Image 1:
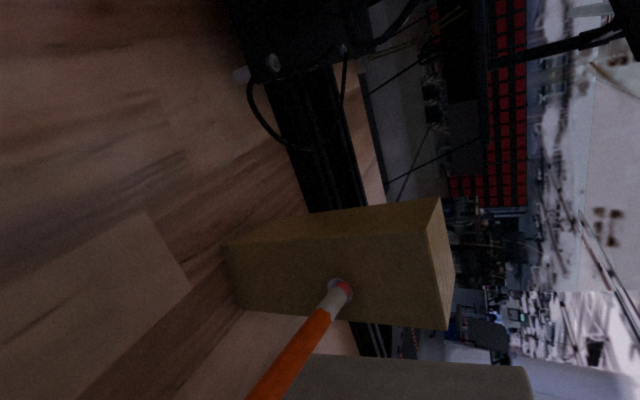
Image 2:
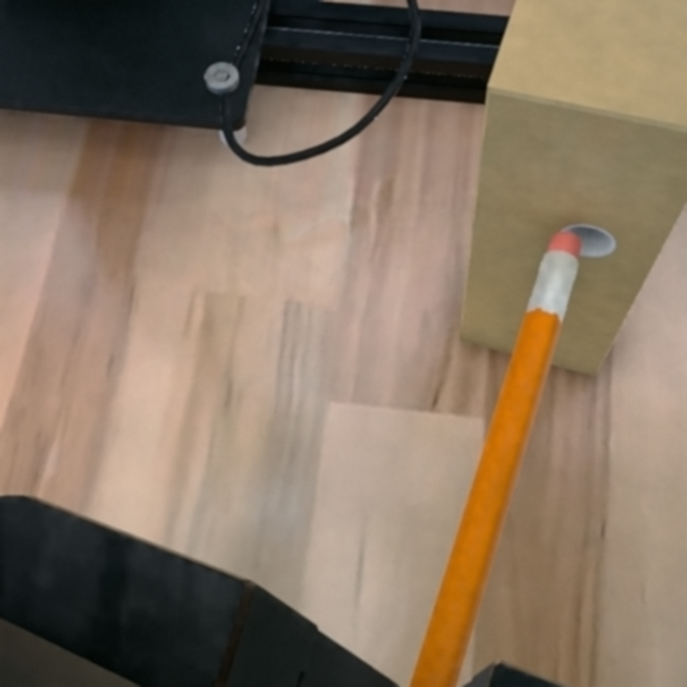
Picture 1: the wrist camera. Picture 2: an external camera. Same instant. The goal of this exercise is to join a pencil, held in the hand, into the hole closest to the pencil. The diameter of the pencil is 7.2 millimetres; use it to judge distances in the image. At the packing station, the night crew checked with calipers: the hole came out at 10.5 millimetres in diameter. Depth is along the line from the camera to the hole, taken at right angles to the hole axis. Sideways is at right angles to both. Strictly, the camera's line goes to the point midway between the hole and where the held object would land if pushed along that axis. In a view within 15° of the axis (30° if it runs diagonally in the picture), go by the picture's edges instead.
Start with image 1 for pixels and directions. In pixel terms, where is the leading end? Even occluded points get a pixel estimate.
(344, 287)
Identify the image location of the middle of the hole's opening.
(339, 290)
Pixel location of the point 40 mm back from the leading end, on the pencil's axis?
(288, 364)
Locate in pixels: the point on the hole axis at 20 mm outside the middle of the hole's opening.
(316, 322)
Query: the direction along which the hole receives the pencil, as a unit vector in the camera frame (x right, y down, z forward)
[0.47, -0.29, 0.83]
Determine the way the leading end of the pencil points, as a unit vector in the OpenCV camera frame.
[0.45, -0.26, 0.85]
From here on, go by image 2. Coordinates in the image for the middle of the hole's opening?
(586, 241)
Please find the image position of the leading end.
(567, 238)
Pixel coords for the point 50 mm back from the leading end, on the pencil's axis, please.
(499, 463)
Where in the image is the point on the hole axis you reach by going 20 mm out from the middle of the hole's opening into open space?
(565, 324)
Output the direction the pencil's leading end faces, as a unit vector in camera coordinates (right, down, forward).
[0.35, -0.85, 0.39]
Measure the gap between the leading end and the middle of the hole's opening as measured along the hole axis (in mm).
4 mm
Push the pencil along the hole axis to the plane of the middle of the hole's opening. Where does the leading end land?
(571, 224)
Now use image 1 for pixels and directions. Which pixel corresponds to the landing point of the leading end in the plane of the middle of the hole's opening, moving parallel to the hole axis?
(347, 282)
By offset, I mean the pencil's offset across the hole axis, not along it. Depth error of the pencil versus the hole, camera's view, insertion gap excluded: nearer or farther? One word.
nearer
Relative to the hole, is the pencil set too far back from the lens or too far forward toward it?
Too far forward toward the lens, 6 mm.
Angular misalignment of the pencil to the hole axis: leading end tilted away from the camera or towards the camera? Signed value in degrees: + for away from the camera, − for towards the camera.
3
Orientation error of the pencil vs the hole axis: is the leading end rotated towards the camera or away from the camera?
Away
